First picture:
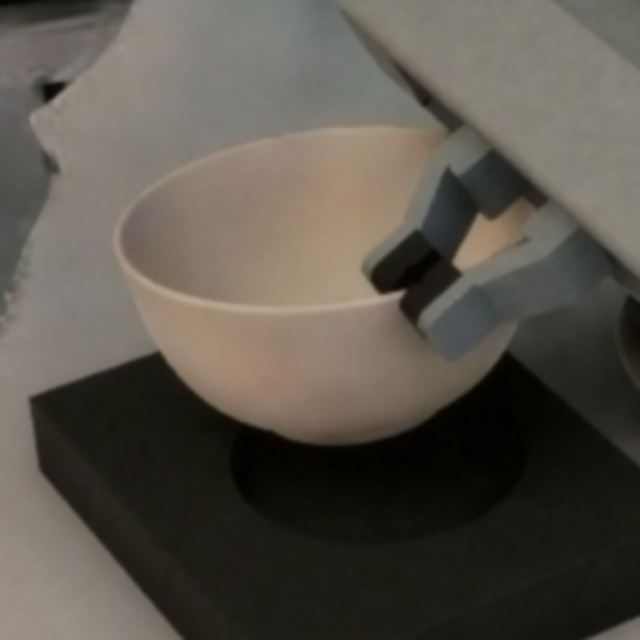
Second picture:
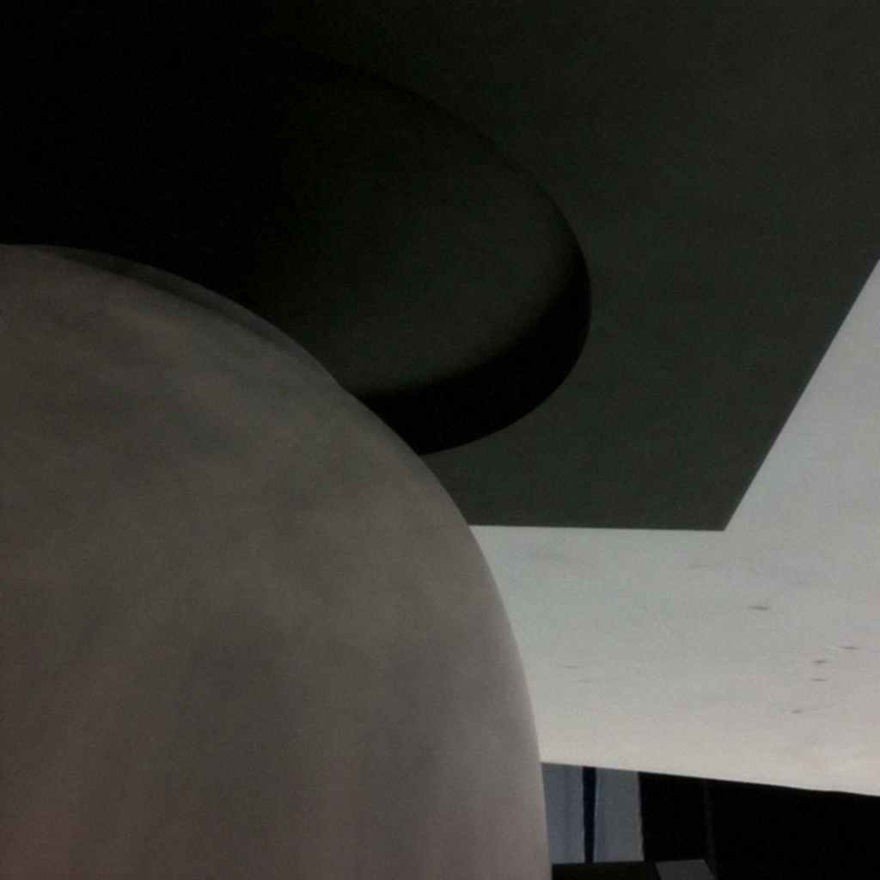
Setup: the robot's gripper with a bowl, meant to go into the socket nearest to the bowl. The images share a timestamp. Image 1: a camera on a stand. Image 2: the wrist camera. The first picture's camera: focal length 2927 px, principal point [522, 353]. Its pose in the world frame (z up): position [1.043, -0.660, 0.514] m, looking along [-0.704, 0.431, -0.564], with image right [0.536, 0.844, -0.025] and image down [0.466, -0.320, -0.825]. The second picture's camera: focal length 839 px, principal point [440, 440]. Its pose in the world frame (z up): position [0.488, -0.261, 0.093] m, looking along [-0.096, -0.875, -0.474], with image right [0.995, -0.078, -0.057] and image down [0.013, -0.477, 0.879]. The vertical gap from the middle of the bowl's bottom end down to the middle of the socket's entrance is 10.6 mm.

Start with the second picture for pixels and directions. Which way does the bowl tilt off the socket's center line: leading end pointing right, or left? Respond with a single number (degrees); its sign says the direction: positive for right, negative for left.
7
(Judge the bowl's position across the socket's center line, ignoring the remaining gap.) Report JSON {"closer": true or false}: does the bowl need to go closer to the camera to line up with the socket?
{"closer": true}
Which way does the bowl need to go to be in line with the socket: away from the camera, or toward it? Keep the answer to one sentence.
It needs to go toward the camera.
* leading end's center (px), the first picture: [352, 398]
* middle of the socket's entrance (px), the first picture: [379, 452]
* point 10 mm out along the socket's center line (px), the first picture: [377, 423]
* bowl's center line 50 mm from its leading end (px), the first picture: [332, 238]
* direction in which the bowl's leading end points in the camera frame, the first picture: [0.08, 0.88, 0.46]
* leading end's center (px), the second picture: [156, 388]
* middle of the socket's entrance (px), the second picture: [270, 319]
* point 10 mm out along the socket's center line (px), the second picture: [257, 383]
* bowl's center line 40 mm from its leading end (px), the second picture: [23, 703]
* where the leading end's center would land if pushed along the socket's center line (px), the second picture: [173, 321]
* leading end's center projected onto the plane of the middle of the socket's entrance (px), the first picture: [354, 429]
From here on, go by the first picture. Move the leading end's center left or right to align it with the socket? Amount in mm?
right, 6.6 mm
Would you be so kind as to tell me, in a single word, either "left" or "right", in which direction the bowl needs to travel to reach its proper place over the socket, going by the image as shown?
right
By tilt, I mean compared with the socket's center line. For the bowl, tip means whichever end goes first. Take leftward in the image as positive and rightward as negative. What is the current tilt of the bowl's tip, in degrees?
-3°
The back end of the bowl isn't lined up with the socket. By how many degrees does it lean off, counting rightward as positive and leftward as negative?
-3°
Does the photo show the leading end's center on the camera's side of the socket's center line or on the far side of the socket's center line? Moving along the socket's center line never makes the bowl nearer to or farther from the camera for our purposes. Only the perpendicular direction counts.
far side
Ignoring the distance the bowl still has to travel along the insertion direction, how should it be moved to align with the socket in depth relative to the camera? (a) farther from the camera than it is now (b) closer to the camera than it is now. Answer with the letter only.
b
